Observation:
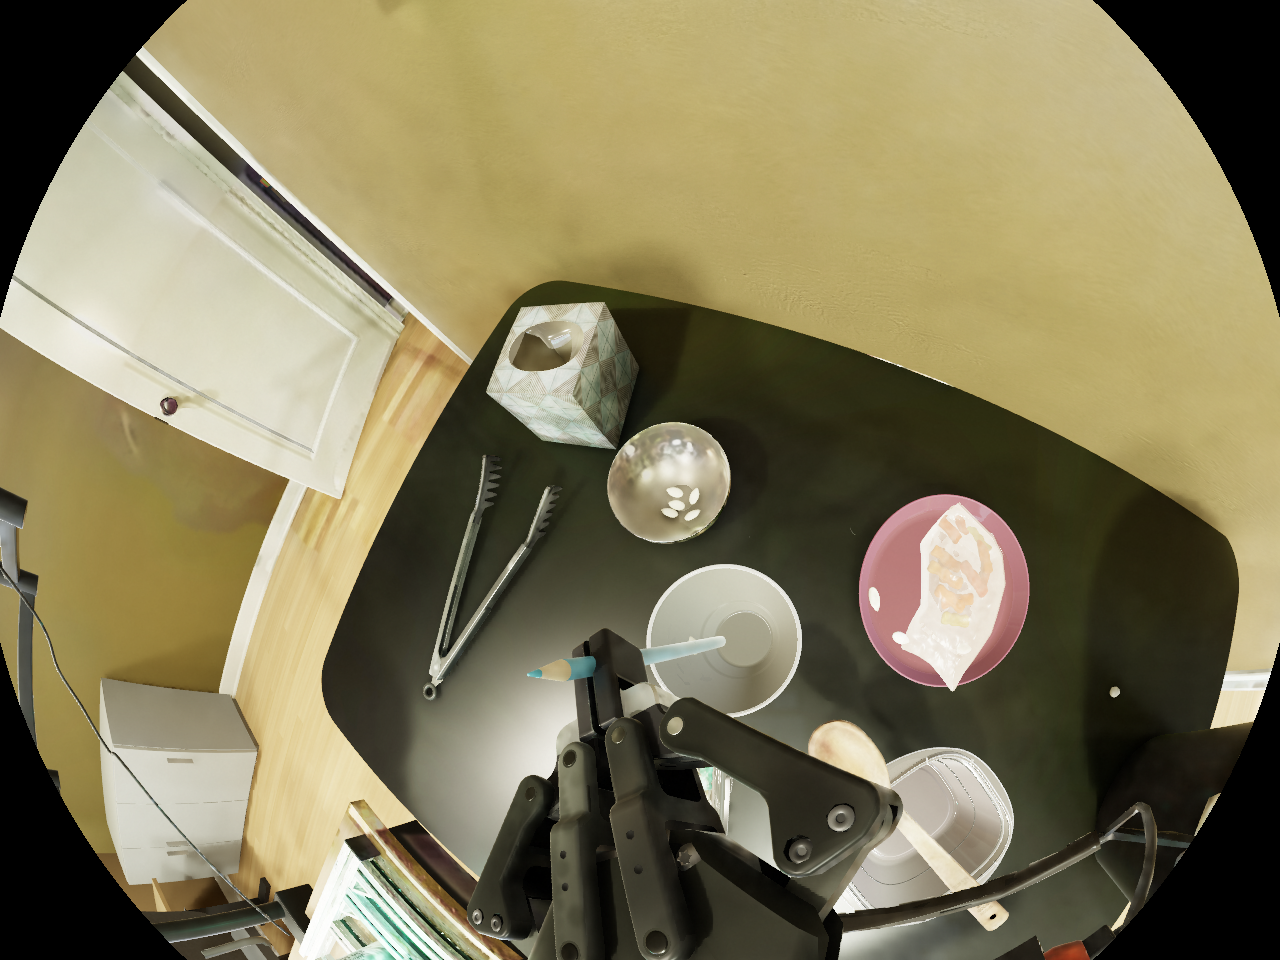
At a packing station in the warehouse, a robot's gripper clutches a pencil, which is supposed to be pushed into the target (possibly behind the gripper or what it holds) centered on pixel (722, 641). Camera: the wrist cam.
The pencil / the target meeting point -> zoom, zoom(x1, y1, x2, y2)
zoom(640, 500, 930, 790)
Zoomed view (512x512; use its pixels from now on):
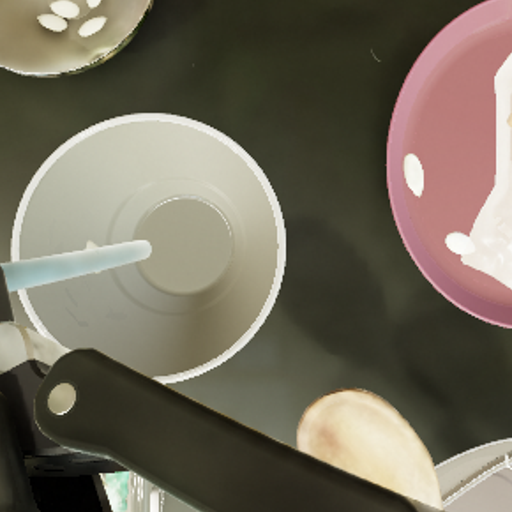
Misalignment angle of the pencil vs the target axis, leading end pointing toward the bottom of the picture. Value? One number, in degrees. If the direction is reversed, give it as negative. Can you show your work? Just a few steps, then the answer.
Leading end at (143, 249)
50 mm back along its center line: (91, 260)
If it were straight, that would be at (119, 251)
The difference has a component of 8.3 px toward the bottom of the picture
At about 3.45 px/mm, that's 8.3 / 3.45 = 2.4 mm
Its tail end leans asin(2.4 / 50) = 3° that way, so its leading end points toward the top of the picture
Answer: -3
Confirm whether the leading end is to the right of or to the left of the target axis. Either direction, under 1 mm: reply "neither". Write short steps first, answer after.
Leading end at (143, 249), target at (145, 249)
Gap along the axis ≈ 5.5 mm
Pushed straight in, it lands at (145, 249)
Its miss has a component of 0.4 px left
Scale that way ≈ 2.84 px/mm
Offset = 0.4 / 2.84 = 0.1 mm
Answer: neither
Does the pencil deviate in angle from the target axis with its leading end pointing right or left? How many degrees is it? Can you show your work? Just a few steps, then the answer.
Leading end at (143, 249)
50 mm back along its center line: (91, 260)
If it were straight, that would be at (119, 251)
The difference has a component of 28.9 px left
At about 3.47 px/mm, that's 28.9 / 3.47 = 8.3 mm
Its tail end leans asin(8.3 / 50) = 10° that way, so its leading end points right
Answer: right, 10°
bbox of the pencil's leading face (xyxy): [133, 239, 152, 259]
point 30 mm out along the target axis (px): (133, 250)
